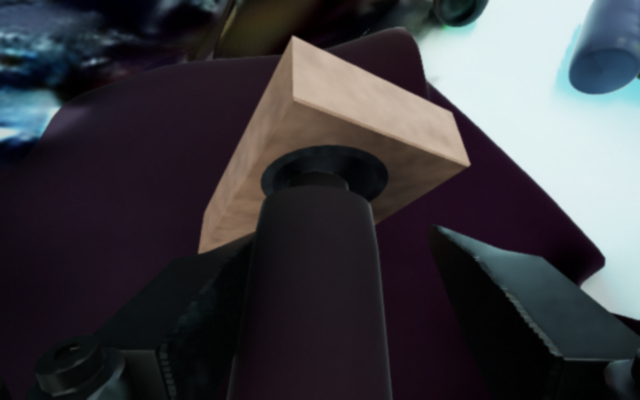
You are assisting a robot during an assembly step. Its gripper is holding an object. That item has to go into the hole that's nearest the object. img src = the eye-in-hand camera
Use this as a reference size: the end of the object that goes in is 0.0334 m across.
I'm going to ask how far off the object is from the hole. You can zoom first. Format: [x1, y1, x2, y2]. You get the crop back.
[110, 30, 480, 400]
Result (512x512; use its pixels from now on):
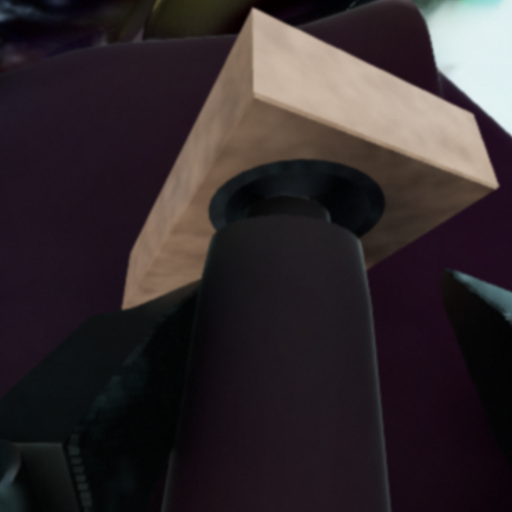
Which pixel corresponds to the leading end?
(287, 213)
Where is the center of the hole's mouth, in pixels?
(297, 215)
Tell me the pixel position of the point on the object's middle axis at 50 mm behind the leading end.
(280, 470)
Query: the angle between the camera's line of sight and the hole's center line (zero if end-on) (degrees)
58 degrees
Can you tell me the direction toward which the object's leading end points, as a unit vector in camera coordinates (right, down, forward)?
[0.02, -0.90, 0.43]
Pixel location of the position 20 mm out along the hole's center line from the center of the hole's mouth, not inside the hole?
(302, 294)
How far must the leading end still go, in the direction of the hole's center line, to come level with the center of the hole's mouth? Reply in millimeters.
3.0 mm
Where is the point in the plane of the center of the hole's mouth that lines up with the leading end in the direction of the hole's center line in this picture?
(286, 202)
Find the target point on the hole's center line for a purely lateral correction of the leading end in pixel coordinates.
(297, 226)
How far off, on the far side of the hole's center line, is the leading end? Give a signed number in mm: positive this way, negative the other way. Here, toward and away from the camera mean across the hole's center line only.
-5.8
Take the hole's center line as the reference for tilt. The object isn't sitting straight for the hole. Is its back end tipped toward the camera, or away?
Away
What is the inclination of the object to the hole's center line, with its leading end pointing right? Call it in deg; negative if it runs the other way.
+4
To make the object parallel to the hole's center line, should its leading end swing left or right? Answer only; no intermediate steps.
Left
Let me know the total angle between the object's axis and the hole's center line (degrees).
6 degrees
